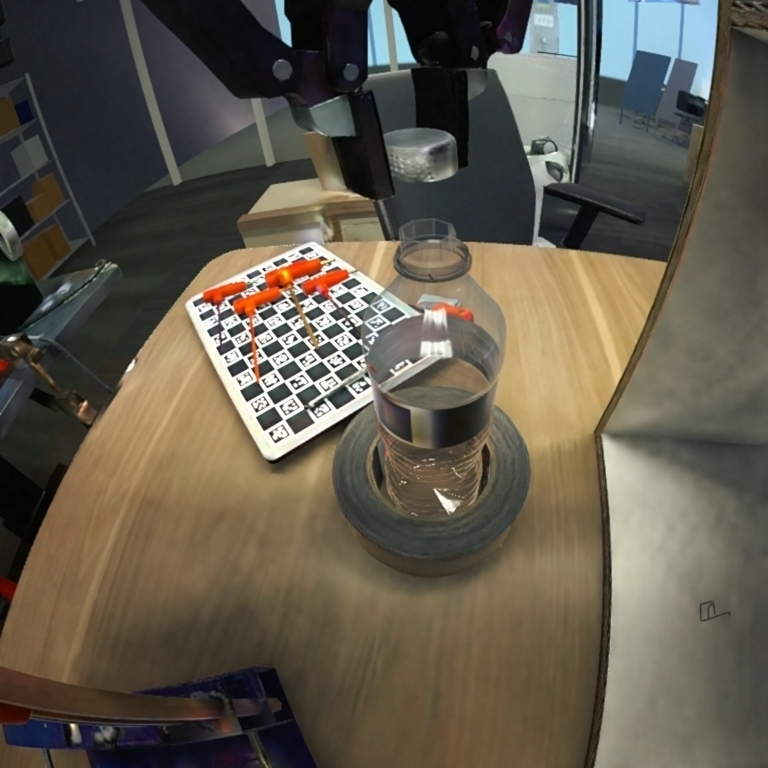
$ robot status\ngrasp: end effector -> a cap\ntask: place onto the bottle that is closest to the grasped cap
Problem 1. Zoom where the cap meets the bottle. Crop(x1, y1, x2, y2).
crop(330, 90, 530, 290)
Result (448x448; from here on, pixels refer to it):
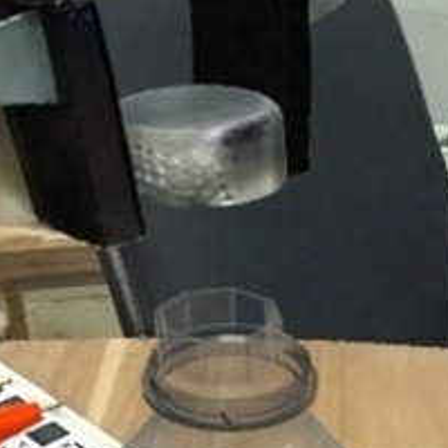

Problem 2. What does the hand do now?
Swing the cap's back end 4° away from the viewer, pivoting on its leading end. Move the cap 2.9 mm toward the viewer. Then slide it straight on.

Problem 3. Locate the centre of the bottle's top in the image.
(216, 314)

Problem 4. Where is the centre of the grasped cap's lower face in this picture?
(199, 174)

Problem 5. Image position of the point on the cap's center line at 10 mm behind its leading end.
(195, 114)

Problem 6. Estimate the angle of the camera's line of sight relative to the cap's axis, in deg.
68°

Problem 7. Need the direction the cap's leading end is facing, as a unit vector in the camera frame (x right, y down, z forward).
[0.10, 0.60, 0.79]

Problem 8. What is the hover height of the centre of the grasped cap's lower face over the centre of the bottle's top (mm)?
23.4 mm

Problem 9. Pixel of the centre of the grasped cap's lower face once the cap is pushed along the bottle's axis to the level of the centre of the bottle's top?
(207, 306)

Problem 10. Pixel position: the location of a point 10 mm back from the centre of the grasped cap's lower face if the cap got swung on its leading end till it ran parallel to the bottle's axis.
(195, 113)
